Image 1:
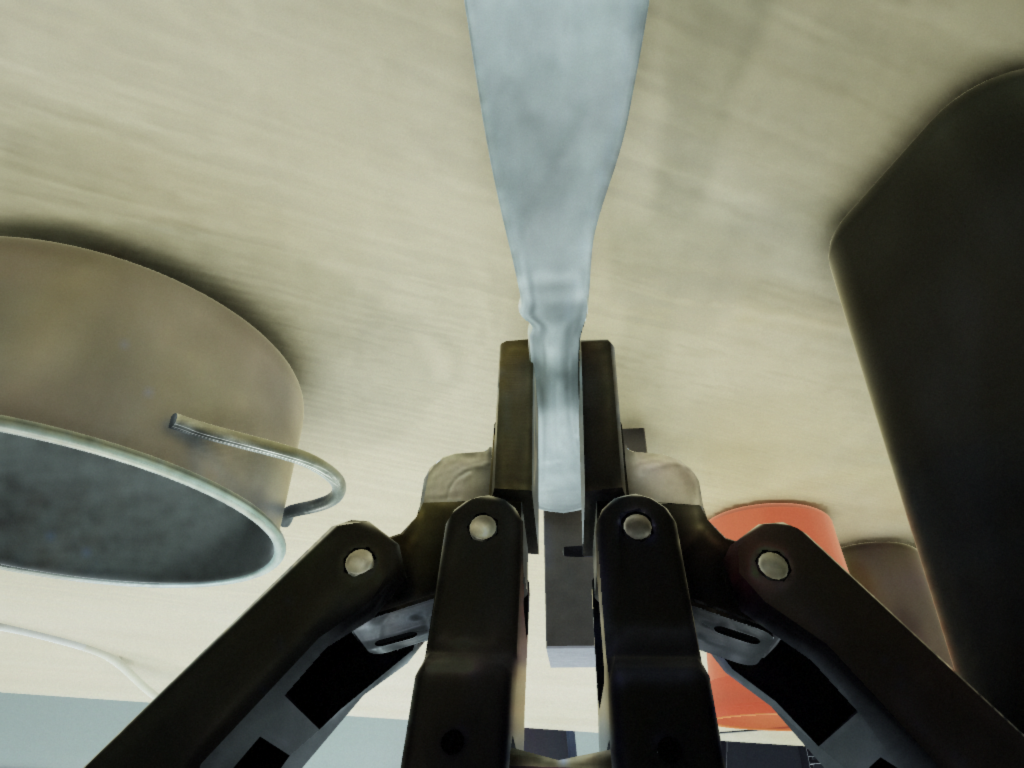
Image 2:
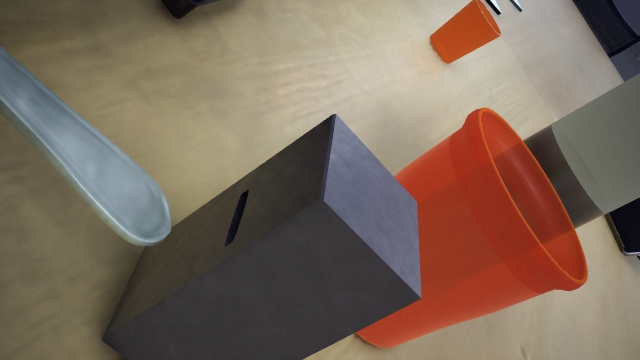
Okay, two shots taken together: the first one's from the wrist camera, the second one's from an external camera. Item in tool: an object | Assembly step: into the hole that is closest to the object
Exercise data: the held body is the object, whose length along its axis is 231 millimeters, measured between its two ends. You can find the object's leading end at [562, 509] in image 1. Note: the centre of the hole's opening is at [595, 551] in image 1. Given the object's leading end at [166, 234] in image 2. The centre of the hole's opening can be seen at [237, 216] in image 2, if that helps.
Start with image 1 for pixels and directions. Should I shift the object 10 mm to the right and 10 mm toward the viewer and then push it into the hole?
No. Swing the object's tail end 3 deg away from the viewer, pivoting on its leading end. Then make that move, and guide it straight in.
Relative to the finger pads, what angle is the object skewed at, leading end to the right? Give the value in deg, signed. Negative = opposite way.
1
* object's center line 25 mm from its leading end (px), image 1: [561, 480]
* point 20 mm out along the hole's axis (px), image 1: [597, 529]
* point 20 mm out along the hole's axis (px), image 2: [178, 162]
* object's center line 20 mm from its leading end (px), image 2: [104, 175]
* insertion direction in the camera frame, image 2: [0.65, 0.66, 0.38]
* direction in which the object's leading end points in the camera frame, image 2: [0.60, 0.69, 0.40]
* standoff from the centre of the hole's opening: 11 mm
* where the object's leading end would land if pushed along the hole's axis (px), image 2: [199, 262]
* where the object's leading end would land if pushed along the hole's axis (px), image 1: [563, 521]
